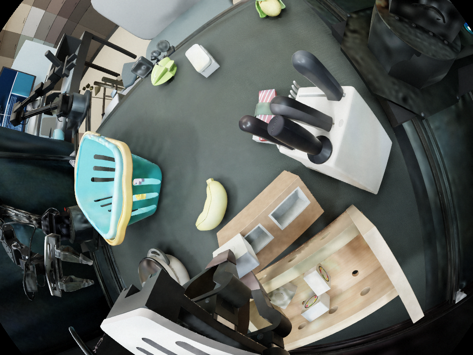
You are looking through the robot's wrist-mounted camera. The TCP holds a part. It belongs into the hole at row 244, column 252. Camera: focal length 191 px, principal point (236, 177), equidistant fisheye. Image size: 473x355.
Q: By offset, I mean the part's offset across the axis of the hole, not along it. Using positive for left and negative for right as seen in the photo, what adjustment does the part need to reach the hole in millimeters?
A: -22.8 mm
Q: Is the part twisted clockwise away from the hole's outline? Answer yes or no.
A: Yes
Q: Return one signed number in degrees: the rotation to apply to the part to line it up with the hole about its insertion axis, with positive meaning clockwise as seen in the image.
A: -5
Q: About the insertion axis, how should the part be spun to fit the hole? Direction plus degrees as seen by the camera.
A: CCW 5°
